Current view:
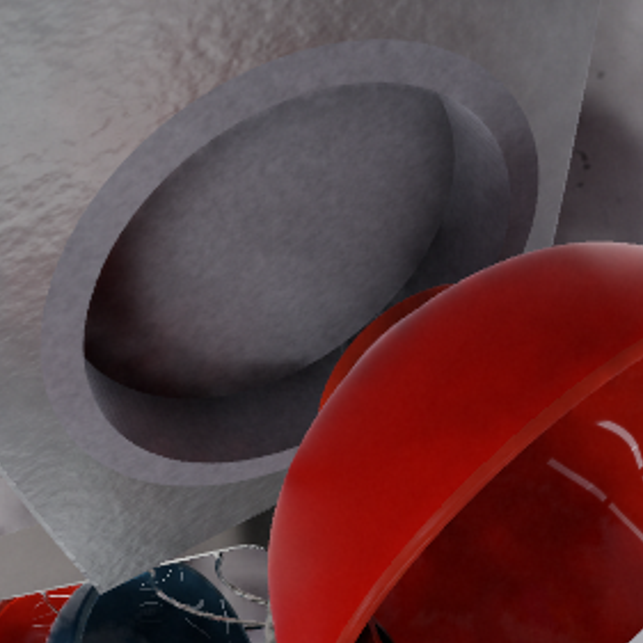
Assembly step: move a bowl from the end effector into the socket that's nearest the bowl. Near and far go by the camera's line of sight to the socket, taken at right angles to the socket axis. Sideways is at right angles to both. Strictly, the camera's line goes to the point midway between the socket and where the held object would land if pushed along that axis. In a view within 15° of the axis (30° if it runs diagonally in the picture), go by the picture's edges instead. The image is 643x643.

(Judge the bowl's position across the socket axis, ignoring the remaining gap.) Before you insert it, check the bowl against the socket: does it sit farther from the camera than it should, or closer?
Farther

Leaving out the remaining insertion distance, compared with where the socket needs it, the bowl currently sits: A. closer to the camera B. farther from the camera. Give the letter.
B

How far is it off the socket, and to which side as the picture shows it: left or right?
6 mm to the right

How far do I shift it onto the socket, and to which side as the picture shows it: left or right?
6 mm to the left

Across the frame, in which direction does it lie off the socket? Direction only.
right

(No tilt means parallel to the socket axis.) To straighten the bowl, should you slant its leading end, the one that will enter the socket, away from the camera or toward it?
toward

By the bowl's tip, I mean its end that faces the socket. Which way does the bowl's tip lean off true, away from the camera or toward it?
Away

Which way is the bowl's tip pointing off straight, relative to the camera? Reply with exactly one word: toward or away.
away
